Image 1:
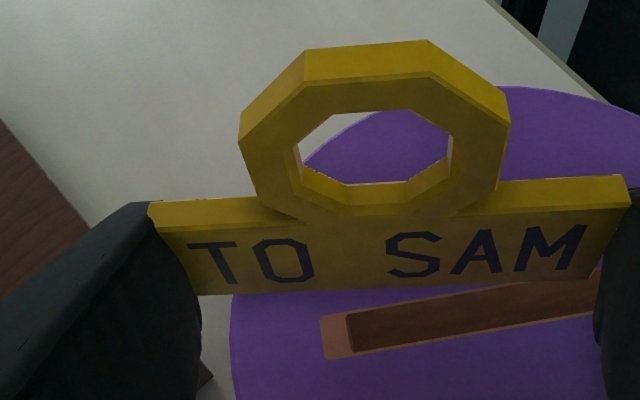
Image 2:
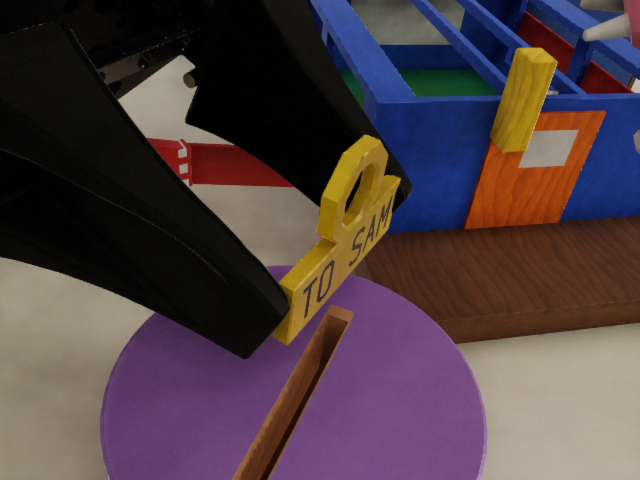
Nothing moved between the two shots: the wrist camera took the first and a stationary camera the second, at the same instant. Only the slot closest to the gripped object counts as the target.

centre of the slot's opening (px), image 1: (514, 304)
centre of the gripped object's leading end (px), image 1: (382, 275)
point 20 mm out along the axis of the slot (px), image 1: (539, 245)
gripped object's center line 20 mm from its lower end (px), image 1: (375, 185)
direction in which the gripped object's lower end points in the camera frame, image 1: [0.12, 0.55, 0.83]
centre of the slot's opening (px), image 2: (298, 390)
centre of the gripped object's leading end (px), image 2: (337, 277)
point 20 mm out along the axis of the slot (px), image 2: (304, 334)
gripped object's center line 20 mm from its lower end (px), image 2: (349, 212)
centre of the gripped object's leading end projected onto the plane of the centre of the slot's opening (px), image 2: (329, 332)
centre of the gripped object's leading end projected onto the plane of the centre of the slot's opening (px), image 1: (385, 328)
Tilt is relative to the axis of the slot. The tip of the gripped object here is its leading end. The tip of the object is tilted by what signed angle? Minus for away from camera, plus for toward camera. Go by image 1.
+2°
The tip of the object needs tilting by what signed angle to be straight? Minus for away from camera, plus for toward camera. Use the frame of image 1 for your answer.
-2°
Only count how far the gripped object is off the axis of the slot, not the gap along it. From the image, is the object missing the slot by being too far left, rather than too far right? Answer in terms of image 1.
Yes
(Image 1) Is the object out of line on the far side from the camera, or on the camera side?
On the camera side, 8.5 mm.
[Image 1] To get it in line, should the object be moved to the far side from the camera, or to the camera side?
To the far side from the camera, 8.5 mm.
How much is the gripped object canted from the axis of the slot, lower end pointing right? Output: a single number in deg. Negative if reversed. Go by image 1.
1
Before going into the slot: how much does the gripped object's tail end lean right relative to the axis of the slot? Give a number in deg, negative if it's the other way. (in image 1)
-1
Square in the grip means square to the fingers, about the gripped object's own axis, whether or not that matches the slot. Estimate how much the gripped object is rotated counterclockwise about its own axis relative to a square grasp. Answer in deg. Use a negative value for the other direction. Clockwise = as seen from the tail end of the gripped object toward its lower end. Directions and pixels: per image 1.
0
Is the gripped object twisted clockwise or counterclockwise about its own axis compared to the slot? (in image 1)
clockwise
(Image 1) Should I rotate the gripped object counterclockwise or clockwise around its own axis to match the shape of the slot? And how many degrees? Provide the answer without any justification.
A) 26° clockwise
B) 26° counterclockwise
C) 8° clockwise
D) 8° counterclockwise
D
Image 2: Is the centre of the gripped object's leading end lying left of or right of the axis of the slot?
right
